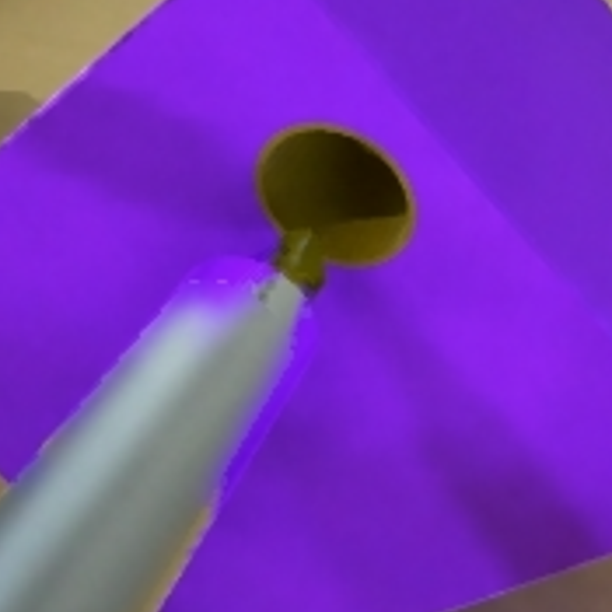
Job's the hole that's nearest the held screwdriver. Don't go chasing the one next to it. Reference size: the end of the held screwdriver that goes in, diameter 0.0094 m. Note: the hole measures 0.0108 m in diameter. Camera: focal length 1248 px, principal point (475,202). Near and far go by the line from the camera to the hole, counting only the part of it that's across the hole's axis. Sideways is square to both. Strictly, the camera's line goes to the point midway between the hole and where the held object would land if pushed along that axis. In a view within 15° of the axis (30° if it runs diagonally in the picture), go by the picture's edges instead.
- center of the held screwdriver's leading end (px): (310,234)
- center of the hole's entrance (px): (334,197)
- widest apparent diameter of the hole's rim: 155 px
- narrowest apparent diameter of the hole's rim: 117 px
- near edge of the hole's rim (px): (368,146)
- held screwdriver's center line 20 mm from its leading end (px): (187,399)
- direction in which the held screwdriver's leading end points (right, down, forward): [0.23, -0.44, 0.87]
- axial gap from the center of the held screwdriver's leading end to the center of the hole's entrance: 1.1 mm
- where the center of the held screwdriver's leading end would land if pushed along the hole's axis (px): (316,225)

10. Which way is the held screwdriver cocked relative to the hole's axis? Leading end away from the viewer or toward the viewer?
away

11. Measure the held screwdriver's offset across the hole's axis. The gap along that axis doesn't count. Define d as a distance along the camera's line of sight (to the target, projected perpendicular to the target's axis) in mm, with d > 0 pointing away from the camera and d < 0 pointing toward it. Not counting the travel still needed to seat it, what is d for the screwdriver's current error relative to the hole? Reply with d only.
3.1
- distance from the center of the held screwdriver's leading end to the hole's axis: 3.1 mm
